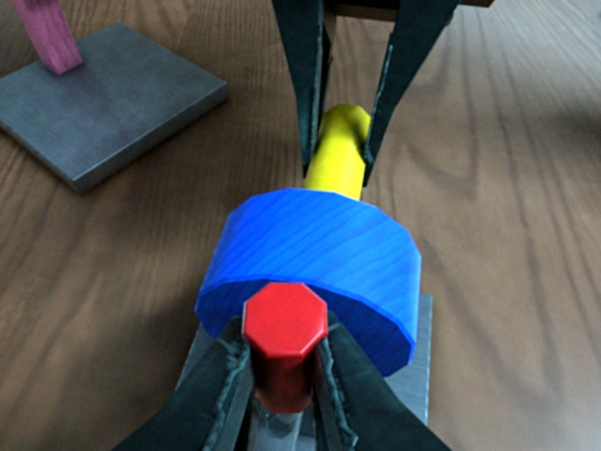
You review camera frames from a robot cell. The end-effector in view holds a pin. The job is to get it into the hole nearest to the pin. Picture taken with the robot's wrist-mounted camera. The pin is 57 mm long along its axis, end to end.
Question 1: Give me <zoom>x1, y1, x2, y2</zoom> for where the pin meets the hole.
<zoom>240, 351, 340, 451</zoom>
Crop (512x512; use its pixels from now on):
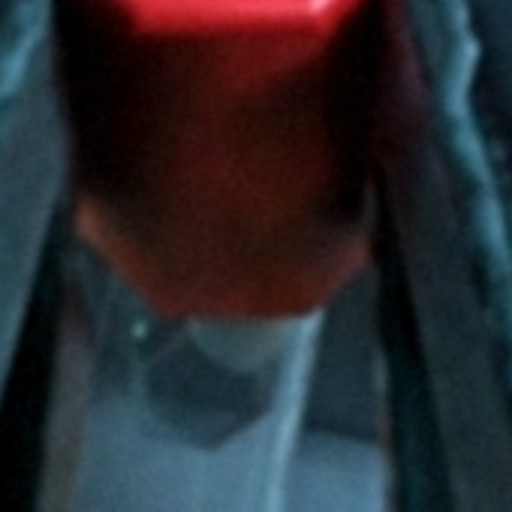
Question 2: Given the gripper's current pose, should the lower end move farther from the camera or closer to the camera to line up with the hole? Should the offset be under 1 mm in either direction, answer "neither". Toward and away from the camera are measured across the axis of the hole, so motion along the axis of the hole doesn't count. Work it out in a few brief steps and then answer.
Lower end at [243, 347], hole at [197, 355]
Gap along the axis ≈ 2.1 mm
Pushed straight in, it lands at [243, 359]
Its miss has a component of 9.0 px closer to the camera
Scale that way ≈ 19.53 px/mm
Offset = 9.0 / 19.53 = 0.5 mm
Answer: neither
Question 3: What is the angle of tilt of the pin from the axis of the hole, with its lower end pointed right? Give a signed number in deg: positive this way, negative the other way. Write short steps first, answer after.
Lower end at [243, 347]
30 mm back along its center line: [238, 124]
If it were straight, that would be at [232, 147]
The difference has a component of 7.9 px right
At about 23.32 px/mm, that's 7.9 / 23.32 = 0.3 mm
Its top leans asin(0.3 / 30) = 1° that way, so its lower end points left
Answer: -1
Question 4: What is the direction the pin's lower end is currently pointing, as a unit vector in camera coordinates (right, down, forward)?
[-0.01, 0.64, 0.77]
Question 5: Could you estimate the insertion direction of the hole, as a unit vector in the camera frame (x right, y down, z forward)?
[-0.01, 0.61, 0.79]
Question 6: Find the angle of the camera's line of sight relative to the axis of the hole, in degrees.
15
